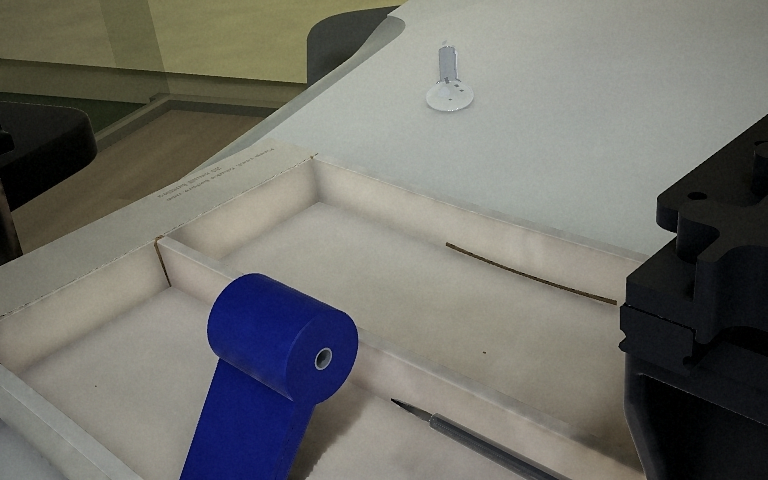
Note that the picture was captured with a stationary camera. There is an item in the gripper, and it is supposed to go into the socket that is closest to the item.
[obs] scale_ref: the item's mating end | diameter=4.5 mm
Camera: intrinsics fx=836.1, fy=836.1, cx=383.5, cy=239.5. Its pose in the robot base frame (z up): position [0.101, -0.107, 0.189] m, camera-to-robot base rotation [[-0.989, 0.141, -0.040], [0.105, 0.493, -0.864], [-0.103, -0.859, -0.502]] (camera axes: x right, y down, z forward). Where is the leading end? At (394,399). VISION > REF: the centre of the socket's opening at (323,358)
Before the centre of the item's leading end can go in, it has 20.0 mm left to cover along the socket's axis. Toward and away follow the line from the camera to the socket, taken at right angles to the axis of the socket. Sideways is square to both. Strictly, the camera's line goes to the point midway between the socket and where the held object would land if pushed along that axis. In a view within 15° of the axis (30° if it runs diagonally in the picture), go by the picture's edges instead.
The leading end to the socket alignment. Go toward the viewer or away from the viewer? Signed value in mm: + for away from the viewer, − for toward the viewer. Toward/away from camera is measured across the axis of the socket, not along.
-10
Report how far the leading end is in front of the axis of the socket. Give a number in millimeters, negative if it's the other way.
-10
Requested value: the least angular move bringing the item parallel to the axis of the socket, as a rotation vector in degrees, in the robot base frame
[-3, -2, 2]
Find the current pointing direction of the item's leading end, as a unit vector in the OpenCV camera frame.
[-0.70, -0.24, 0.68]
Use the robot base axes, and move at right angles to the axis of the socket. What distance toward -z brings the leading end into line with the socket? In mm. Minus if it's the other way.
-8
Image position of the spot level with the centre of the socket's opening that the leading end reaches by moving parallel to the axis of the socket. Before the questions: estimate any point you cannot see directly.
(341,371)
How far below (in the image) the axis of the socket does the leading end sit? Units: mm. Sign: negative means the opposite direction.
1
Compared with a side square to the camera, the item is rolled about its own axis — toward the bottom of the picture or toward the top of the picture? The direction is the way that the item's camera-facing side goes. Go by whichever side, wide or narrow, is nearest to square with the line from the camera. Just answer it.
down
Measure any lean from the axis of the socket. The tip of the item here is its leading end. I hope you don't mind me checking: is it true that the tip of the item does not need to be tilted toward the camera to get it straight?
No
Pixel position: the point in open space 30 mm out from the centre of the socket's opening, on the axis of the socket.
(405,402)
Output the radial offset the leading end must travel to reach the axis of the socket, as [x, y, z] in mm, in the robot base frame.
[4.2, 3.7, 8.3]
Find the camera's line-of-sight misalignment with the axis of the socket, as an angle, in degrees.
51
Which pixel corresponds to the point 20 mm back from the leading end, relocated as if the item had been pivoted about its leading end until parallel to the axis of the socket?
(453,431)
